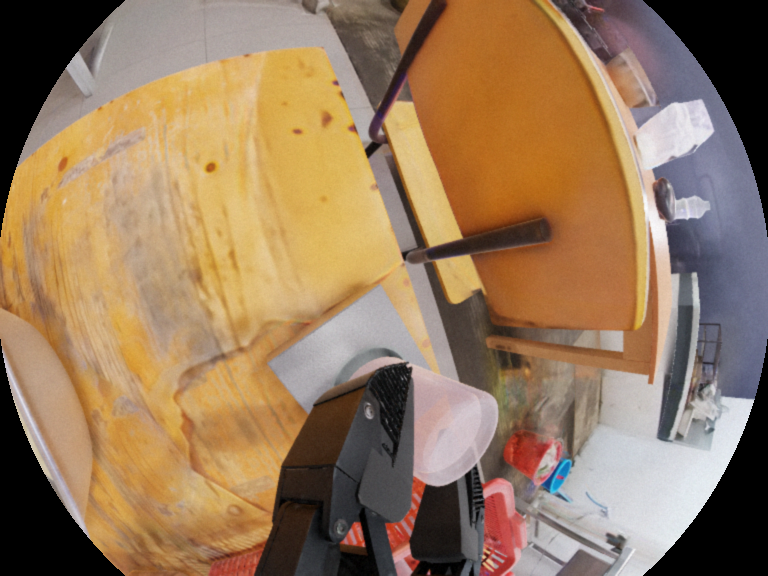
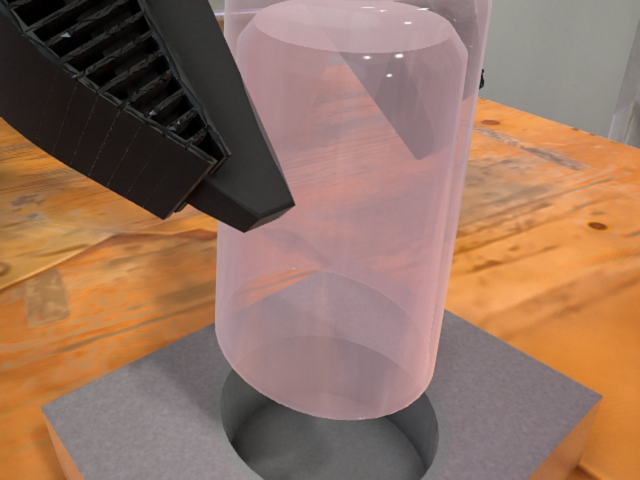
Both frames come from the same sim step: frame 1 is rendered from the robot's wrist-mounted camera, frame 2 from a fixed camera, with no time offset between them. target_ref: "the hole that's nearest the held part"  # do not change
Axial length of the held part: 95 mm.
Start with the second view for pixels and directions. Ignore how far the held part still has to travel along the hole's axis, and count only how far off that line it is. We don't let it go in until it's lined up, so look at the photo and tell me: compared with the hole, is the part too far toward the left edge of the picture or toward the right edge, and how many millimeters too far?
Toward the left edge, 1.1 mm

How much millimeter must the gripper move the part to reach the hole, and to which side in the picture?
1.1 mm to the right

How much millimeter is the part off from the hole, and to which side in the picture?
1.1 mm to the left

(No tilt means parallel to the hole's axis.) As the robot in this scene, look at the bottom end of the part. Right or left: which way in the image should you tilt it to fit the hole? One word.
right

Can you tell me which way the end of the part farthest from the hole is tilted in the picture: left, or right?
Right

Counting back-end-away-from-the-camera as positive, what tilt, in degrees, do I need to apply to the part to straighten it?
3 degrees

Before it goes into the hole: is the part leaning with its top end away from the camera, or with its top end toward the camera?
toward

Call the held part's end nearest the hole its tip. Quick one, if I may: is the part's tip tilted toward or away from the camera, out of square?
Away

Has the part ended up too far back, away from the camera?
Yes

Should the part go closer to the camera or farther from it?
Closer

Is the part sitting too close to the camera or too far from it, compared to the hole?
Too far
